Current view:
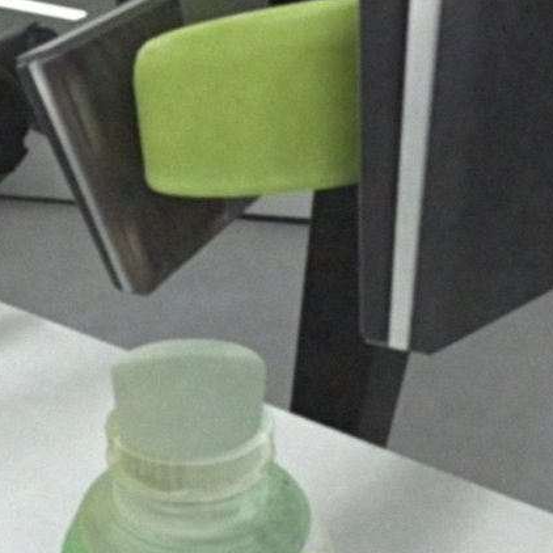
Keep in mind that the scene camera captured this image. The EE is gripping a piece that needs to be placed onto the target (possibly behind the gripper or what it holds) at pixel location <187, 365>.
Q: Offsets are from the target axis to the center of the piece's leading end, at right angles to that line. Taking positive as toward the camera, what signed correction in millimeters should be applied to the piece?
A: -12 mm

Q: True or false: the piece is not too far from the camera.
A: True

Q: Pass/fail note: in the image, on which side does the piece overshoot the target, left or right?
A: Right

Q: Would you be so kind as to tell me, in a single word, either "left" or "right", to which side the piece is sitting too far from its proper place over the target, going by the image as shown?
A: right

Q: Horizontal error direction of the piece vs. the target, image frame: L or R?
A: R

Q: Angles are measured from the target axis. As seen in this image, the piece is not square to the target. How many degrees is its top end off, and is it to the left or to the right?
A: 5 degrees, to the left

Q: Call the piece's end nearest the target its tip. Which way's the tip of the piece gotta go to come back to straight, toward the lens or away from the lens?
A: Toward

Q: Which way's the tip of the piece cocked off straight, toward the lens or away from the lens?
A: Away

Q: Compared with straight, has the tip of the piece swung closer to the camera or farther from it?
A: farther
